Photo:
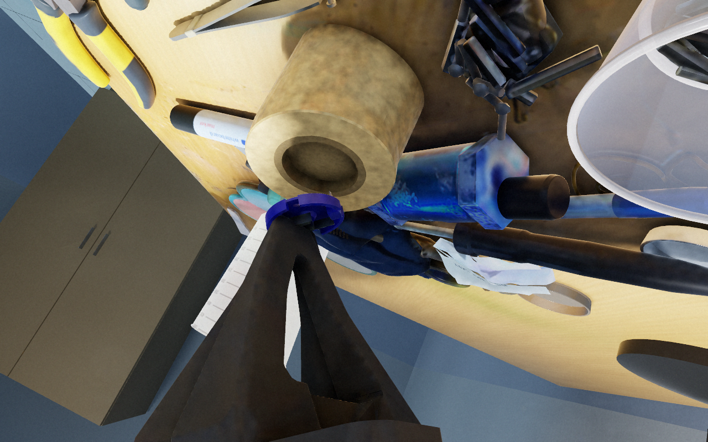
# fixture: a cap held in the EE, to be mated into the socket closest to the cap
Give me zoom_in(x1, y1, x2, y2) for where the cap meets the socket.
zoom_in(220, 80, 380, 240)
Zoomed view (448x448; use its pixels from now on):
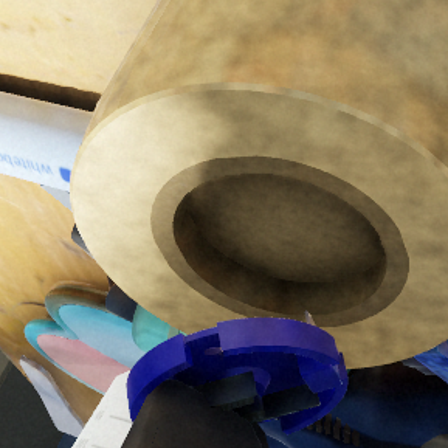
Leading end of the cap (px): (229, 340)
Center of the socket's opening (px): (279, 249)
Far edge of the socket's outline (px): (262, 309)
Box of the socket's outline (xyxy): [172, 173, 386, 315]
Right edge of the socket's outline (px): (383, 279)
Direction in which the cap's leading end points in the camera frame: [-0.21, -0.88, 0.43]
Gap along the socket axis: 17.5 mm
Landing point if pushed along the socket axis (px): (259, 235)
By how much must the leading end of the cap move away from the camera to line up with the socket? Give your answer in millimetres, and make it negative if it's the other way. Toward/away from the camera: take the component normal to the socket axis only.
1.7
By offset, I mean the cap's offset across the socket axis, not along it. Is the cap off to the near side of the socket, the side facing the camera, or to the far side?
near
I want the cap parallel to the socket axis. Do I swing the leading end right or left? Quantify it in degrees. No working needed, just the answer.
Right, 22°
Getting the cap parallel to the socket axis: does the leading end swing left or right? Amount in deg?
Right, 22°
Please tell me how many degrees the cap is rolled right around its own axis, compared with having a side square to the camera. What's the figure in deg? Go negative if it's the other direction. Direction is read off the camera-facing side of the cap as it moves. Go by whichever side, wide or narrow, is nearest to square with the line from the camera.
-14
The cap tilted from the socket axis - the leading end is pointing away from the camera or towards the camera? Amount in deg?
Towards, 1°
